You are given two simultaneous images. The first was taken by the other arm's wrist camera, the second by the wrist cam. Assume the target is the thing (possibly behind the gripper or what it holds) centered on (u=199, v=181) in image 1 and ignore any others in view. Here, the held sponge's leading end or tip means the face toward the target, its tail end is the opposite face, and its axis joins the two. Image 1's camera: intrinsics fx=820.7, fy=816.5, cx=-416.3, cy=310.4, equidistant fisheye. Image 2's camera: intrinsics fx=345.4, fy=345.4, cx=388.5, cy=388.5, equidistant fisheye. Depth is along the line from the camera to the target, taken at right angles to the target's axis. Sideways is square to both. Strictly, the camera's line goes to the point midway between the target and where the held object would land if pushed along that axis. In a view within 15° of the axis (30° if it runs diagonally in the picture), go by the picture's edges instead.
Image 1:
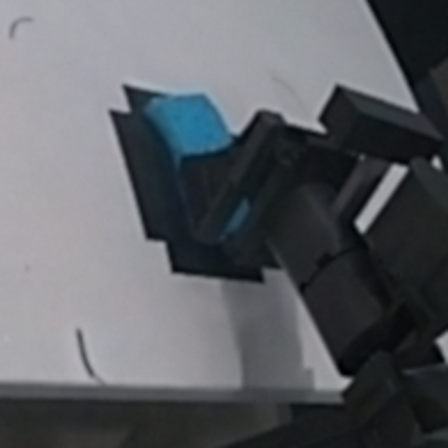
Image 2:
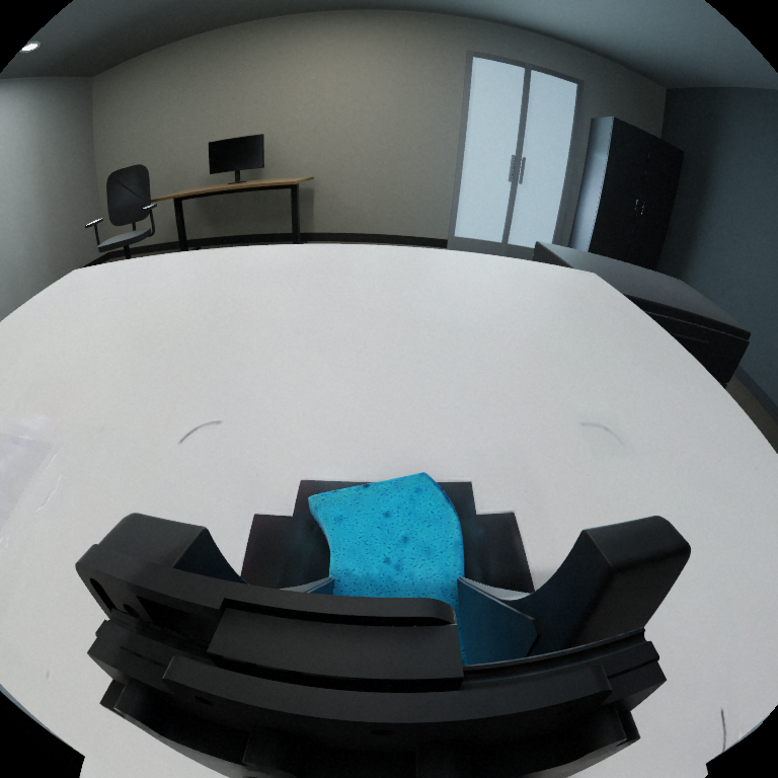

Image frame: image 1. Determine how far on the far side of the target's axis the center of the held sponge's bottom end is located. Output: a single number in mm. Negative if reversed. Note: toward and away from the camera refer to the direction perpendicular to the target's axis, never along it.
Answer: 6
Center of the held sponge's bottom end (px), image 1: [199, 171]
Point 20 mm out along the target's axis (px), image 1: [216, 168]
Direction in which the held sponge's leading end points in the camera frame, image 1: [-0.06, 0.36, 0.93]
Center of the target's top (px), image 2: [389, 607]
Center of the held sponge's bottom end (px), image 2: [393, 590]
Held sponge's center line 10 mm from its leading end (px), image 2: [395, 583]
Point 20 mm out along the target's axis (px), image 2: [392, 594]
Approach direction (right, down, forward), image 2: [-0.06, 0.79, 0.61]
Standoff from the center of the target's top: 2 mm
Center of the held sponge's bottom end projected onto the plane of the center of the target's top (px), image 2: [393, 591]
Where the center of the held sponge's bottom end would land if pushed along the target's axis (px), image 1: [198, 172]
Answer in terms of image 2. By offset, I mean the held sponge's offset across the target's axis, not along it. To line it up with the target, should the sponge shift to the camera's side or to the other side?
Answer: the camera's side
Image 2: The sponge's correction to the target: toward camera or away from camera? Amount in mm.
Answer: Toward camera, 9 mm.
